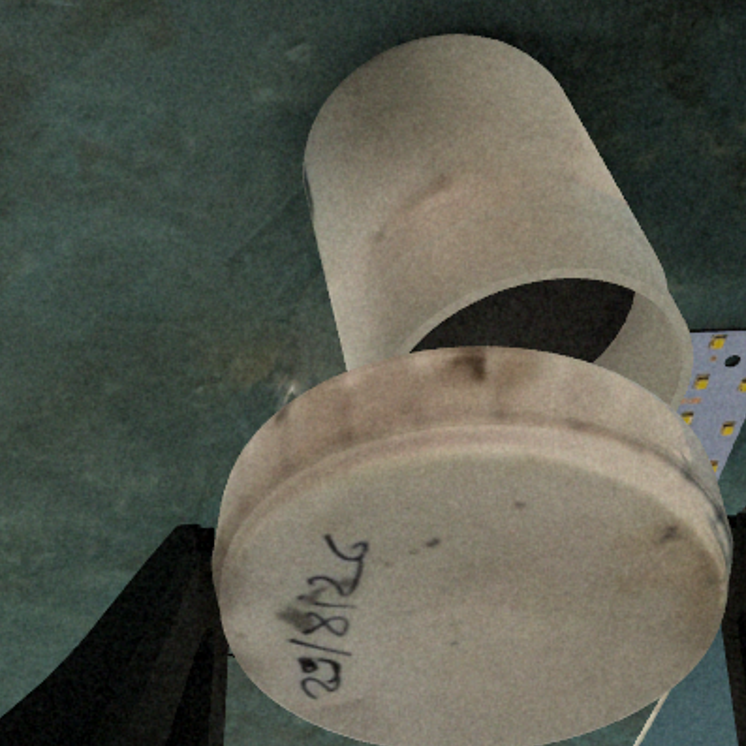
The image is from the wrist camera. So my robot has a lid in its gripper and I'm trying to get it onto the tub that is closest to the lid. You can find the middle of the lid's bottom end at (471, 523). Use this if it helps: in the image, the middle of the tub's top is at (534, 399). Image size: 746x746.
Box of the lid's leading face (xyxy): [222, 341, 716, 662]
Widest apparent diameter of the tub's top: 337 px
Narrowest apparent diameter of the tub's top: 222 px
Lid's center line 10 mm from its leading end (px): (474, 586)
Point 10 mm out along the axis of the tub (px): (552, 444)
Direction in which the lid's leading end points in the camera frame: [-0.05, -0.68, 0.73]
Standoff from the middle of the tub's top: 0.035 m
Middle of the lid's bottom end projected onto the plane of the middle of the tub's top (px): (414, 341)
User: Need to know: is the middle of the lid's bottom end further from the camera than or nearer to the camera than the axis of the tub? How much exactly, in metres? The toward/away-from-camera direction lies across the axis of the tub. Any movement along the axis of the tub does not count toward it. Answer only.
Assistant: 0.021 m nearer
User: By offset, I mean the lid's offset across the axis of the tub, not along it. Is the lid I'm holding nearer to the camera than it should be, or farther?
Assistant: It's nearer than it should be.
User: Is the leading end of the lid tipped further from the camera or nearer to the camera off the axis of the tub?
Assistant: Further
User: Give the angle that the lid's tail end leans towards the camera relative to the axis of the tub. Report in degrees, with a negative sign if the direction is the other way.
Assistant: 4
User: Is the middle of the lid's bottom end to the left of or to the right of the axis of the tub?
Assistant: Left
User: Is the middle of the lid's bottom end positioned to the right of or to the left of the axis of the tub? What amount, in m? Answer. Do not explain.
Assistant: 0.014 m left
